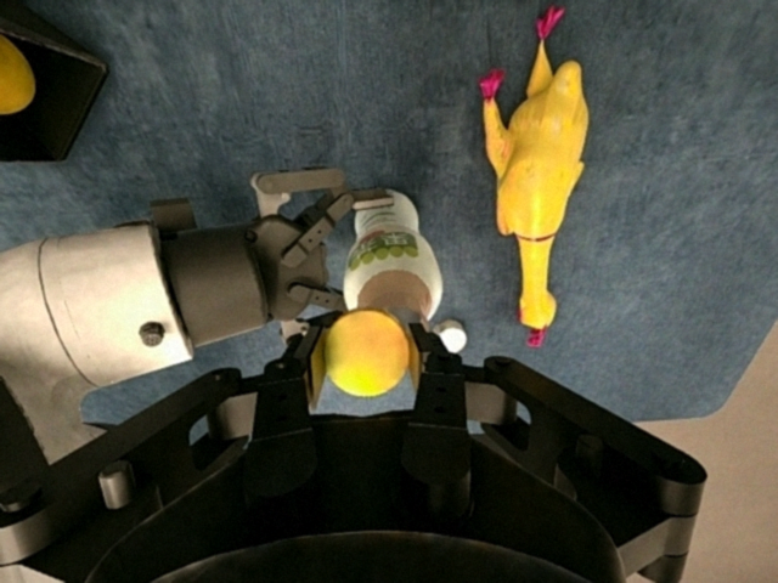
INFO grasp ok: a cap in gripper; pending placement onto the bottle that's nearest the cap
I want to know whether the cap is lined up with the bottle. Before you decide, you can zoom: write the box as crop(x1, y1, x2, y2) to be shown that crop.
crop(260, 230, 470, 440)
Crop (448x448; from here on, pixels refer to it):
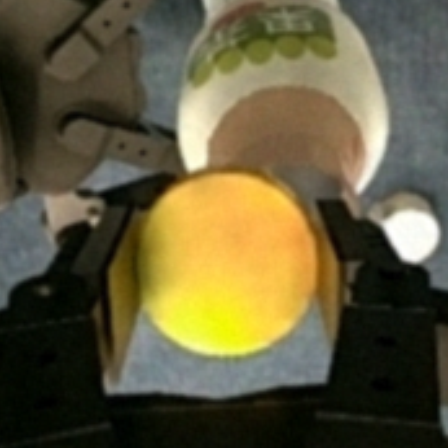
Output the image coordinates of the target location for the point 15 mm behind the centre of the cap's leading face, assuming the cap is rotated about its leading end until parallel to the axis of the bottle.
(227, 291)
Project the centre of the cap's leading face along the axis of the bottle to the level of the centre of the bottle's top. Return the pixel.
(228, 223)
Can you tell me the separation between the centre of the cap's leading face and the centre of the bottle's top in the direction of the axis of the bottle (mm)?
9.7 mm
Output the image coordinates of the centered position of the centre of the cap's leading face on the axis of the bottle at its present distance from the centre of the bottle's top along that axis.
(295, 242)
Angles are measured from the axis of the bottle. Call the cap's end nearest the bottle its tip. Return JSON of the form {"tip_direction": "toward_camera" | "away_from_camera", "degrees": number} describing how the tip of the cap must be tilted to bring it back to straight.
{"tip_direction": "toward_camera", "degrees": 26}
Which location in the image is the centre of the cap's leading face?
(228, 248)
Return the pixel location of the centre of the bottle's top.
(292, 218)
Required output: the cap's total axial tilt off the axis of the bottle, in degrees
26°
